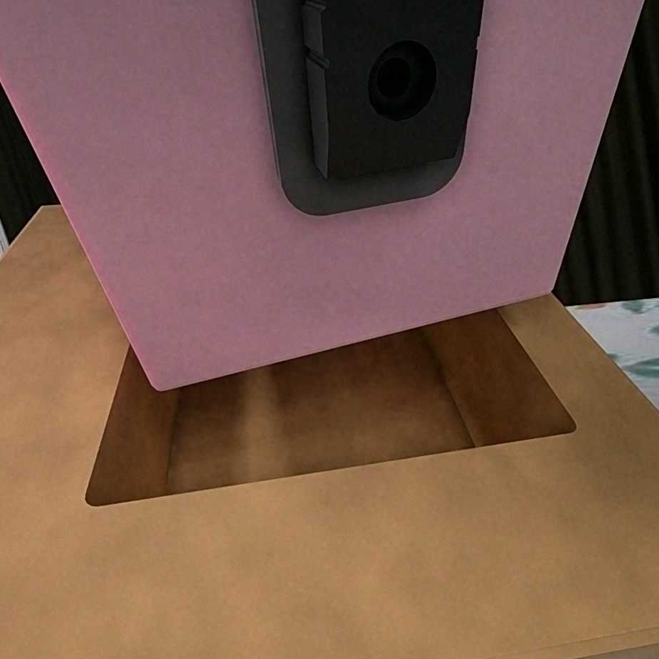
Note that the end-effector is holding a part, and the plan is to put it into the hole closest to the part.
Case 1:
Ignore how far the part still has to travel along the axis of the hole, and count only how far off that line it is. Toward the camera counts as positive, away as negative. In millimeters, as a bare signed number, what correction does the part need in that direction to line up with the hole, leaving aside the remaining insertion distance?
17
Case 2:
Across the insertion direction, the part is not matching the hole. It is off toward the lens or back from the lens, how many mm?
Back from the lens, 17 mm.
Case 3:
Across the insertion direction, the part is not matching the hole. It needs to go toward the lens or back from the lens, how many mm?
Toward the lens, 17 mm.
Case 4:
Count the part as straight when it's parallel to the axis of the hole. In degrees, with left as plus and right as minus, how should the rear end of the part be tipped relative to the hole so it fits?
-4.5°
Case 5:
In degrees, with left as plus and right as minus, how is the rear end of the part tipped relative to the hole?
+4.5°
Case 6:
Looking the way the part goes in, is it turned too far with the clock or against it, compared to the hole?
Against it
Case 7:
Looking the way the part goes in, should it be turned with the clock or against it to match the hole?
With it
